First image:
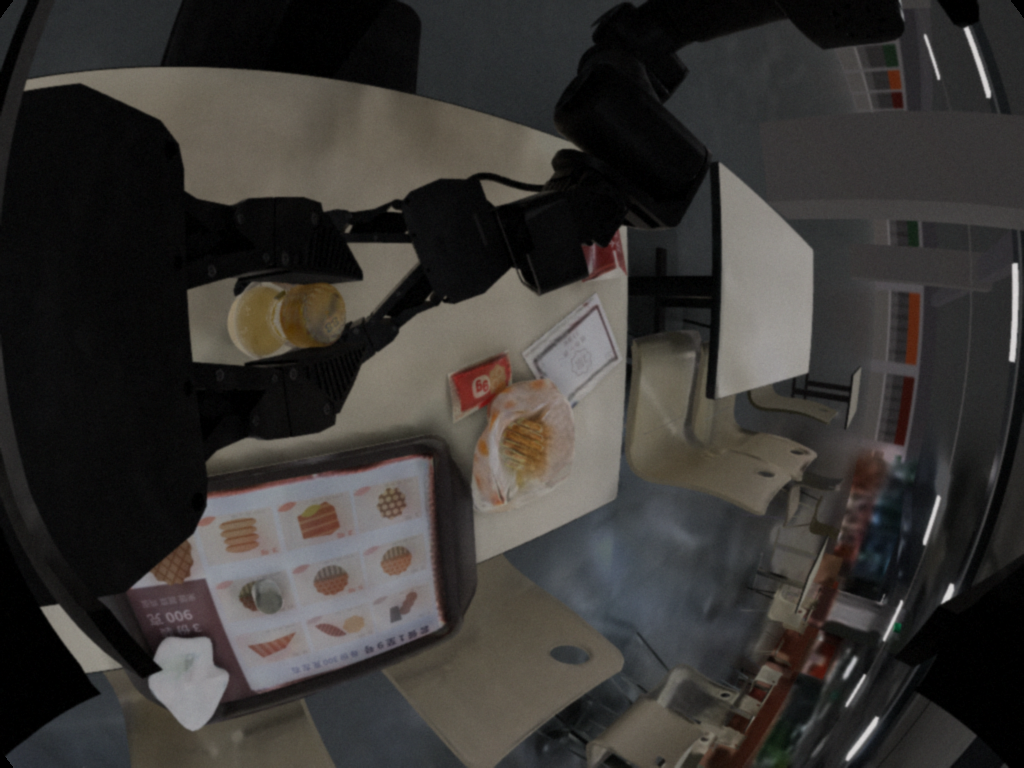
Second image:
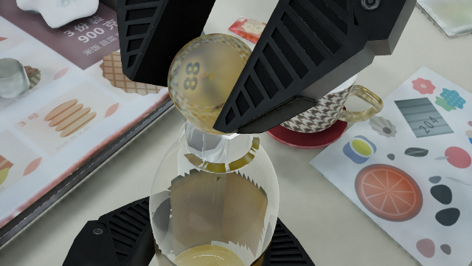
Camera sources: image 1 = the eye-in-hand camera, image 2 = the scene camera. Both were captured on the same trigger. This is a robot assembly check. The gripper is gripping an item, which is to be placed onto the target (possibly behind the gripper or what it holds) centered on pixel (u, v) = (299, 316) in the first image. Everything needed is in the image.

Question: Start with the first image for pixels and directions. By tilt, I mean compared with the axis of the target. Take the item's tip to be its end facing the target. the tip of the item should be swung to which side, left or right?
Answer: right
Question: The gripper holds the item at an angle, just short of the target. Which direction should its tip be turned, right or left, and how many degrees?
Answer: Right, 28.6 degrees
